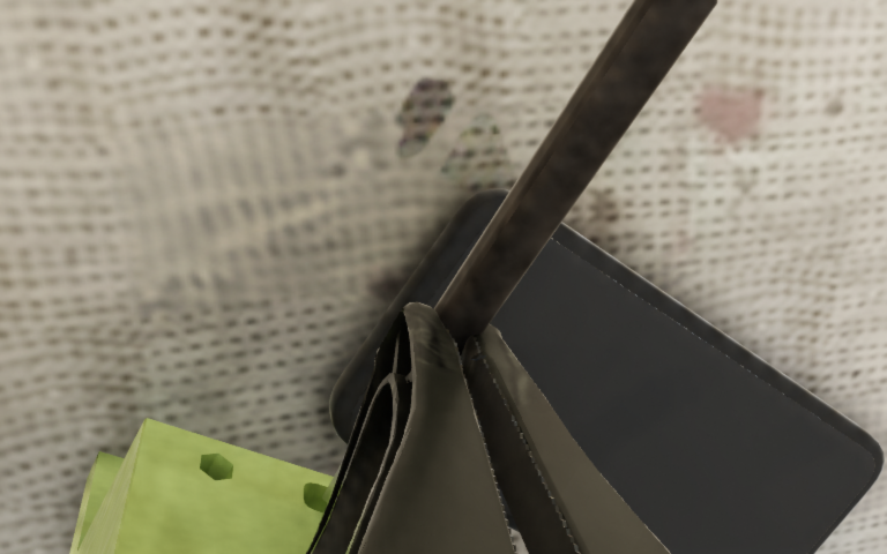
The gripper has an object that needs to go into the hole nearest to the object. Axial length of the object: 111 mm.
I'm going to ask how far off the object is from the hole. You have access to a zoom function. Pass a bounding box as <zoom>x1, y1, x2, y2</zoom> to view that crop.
<zoom>260, 434, 380, 554</zoom>
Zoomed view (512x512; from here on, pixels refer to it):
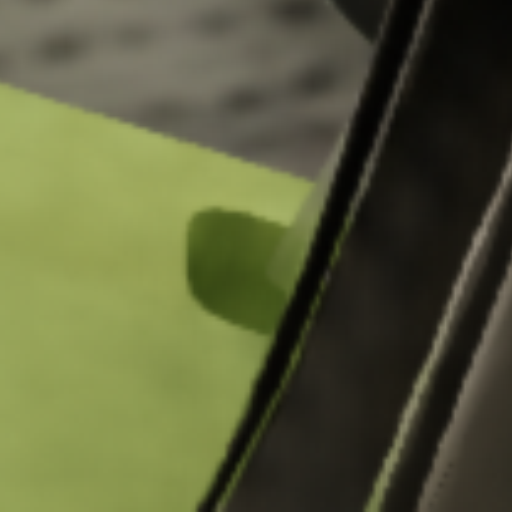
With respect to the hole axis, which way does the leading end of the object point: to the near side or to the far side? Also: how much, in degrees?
12° to the far side
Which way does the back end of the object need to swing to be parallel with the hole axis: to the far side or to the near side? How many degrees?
12° to the far side
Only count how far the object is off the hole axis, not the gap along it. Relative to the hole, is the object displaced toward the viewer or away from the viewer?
Toward the viewer
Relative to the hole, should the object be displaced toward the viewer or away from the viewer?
Away from the viewer
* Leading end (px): [325, 283]
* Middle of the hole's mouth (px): [273, 278]
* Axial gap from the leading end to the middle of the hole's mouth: 3 mm
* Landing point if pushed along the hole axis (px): [292, 332]
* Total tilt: 12°
